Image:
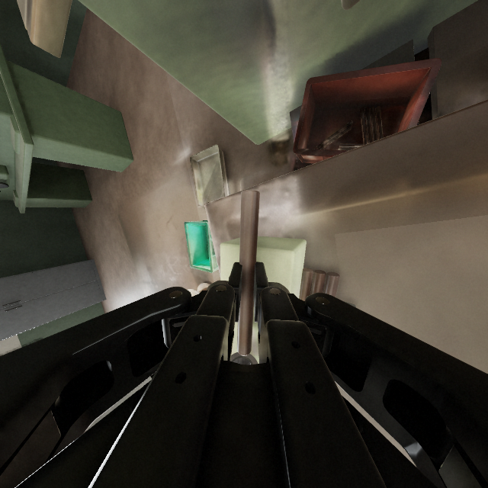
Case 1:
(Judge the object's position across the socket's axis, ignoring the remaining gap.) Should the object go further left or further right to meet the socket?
left
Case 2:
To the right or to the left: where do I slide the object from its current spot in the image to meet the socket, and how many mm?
To the left, 1.9 mm
